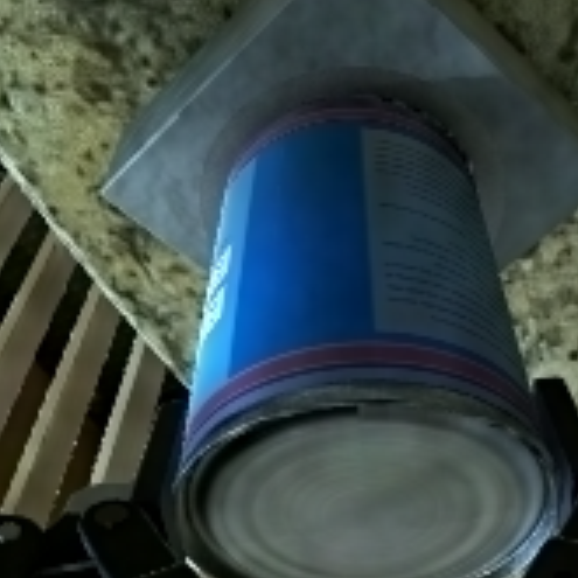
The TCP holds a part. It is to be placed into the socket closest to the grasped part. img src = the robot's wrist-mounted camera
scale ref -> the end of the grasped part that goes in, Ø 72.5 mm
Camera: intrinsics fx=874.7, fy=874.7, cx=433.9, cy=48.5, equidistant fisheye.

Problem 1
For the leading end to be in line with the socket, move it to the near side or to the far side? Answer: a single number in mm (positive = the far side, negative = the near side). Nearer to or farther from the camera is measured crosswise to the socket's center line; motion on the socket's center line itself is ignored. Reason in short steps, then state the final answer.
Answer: Leading end at (350, 205), socket at (353, 206)
Gap along the axis ≈ 4.7 mm
Pushed straight in, it lands at (350, 196)
Its miss has a component of 10.0 px to the near side
Scale that way ≈ 2.79 px/mm
Offset = 10.0 / 2.79 = 3.6 mm
=> +3.6
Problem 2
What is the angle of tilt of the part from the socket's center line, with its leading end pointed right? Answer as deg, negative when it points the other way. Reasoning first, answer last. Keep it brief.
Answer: Leading end at (350, 205)
50 mm back along its center line: (355, 317)
If it were straight, that would be at (358, 319)
The difference has a component of 2.2 px left
At about 4.12 px/mm, that's 2.2 / 4.12 = 0.5 mm
Its tail end leans asin(0.5 / 50) = 1° that way, so its leading end points right
=> +1
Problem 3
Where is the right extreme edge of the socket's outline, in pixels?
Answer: (477, 197)
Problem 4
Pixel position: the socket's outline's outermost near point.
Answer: (347, 95)
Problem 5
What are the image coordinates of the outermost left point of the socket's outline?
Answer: (229, 212)
